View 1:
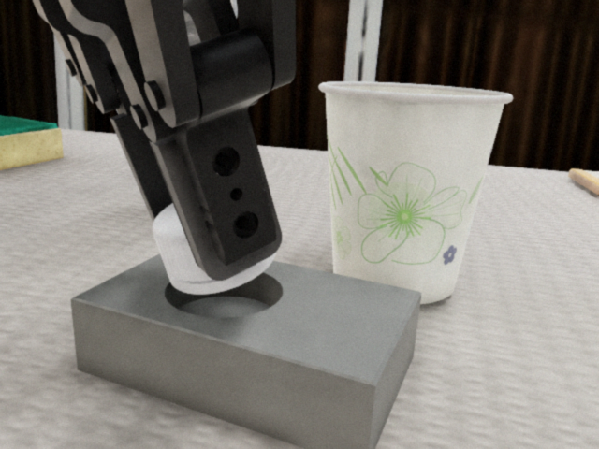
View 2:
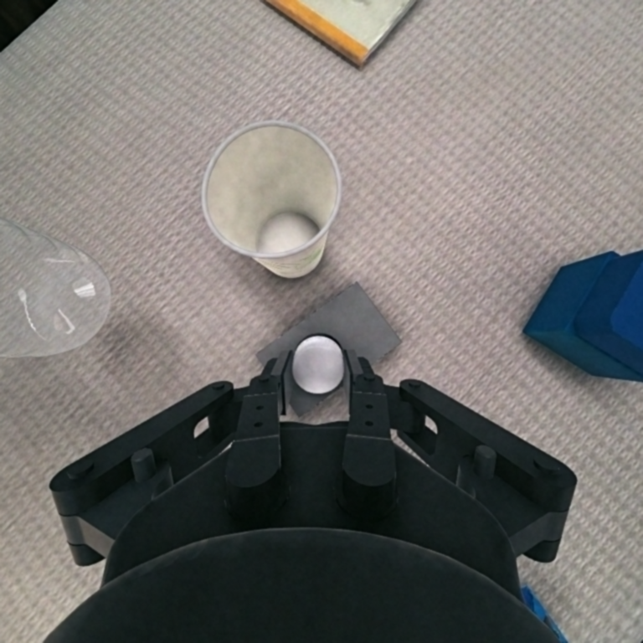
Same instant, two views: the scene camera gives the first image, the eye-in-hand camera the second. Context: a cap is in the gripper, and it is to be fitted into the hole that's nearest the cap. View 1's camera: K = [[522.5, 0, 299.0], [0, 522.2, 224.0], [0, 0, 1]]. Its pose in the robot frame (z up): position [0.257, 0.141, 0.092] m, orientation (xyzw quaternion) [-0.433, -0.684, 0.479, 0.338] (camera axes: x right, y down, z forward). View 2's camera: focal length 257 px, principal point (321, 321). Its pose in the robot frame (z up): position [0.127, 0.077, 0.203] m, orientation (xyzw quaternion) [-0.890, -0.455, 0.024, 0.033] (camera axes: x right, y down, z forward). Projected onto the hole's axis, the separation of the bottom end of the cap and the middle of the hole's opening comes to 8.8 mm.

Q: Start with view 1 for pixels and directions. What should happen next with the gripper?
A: Tilt the cap's back end 16° right and 7° away from the camera, pivoting on its leading end. Then push it straight in.
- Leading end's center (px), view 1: (223, 262)
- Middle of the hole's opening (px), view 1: (224, 289)
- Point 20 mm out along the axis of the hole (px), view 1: (224, 226)
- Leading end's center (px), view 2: (318, 359)
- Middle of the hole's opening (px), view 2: (319, 358)
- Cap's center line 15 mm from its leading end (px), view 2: (318, 368)
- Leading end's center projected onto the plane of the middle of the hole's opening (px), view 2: (318, 358)
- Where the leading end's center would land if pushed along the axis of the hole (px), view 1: (223, 289)

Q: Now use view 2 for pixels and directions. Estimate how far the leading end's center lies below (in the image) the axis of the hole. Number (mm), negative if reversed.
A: 0.4
